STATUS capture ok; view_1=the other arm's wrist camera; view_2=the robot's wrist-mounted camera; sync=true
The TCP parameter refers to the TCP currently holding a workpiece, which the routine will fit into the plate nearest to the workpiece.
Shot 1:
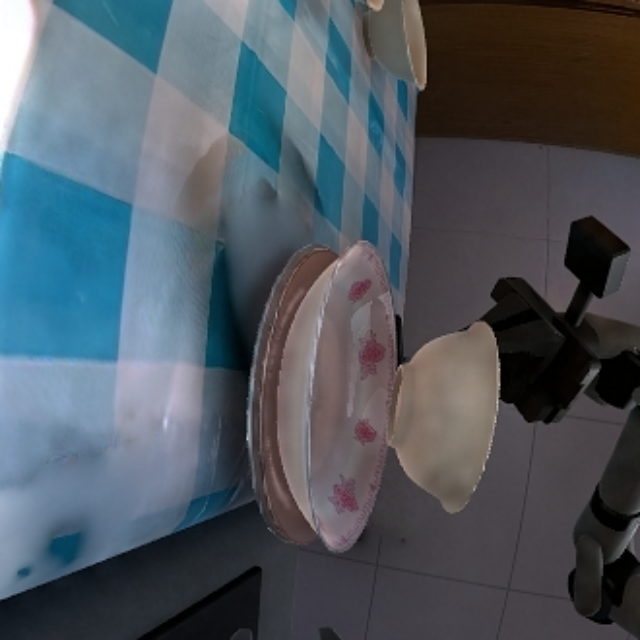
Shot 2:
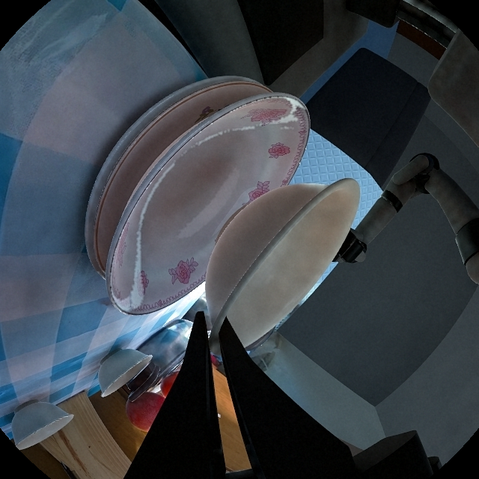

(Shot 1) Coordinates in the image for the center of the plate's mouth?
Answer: (363, 396)
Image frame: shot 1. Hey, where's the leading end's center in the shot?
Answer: (394, 404)
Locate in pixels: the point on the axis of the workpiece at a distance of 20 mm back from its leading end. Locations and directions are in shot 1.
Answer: (427, 410)
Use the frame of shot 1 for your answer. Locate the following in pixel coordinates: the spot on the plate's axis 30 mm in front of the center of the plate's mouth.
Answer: (415, 401)
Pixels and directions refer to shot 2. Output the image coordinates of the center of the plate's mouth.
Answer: (228, 223)
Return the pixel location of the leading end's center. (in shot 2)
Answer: (245, 235)
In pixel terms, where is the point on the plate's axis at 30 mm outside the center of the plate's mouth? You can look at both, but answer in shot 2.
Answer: (261, 252)
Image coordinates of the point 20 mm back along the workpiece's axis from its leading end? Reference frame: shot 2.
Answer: (269, 254)
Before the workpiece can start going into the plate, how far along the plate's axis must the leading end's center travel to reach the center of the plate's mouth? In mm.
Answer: 16.6 mm
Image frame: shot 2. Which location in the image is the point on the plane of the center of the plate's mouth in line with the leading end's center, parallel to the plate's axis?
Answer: (226, 218)
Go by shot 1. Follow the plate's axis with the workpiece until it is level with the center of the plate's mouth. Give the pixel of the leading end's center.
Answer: (367, 401)
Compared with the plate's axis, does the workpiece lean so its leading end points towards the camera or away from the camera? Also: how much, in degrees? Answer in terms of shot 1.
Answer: 19 degrees towards
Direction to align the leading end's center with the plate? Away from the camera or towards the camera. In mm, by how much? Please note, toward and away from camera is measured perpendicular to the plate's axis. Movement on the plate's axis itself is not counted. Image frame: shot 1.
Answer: 9.4 mm towards
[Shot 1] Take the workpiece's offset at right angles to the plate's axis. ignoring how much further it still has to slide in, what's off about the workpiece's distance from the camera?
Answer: it's too far
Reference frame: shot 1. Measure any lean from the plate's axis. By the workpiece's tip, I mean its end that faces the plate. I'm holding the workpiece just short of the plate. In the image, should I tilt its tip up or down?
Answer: Down
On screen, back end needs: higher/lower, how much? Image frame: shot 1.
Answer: Higher, 3°
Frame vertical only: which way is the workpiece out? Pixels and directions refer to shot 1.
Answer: Toward the bottom
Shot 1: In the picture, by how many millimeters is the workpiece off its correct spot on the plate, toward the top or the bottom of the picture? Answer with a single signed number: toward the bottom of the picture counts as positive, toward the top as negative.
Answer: +3.0 mm
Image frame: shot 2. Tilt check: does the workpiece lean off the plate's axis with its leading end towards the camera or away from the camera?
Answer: Away
